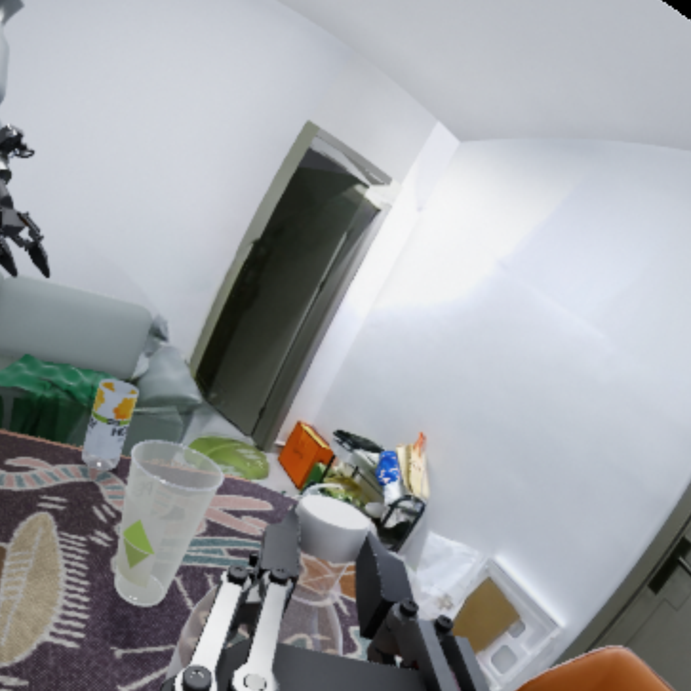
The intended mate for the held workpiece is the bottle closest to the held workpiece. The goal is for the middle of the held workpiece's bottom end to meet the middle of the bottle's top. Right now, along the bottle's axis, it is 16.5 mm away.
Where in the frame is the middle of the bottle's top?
[305, 573]

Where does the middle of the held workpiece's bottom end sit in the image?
[323, 542]

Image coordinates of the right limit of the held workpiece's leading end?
[357, 556]

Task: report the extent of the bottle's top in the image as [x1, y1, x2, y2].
[267, 547, 342, 602]

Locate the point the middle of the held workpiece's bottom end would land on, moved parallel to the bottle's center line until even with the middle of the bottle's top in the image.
[307, 570]

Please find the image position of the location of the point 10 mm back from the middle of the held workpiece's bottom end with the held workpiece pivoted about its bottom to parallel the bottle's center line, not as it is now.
[333, 524]
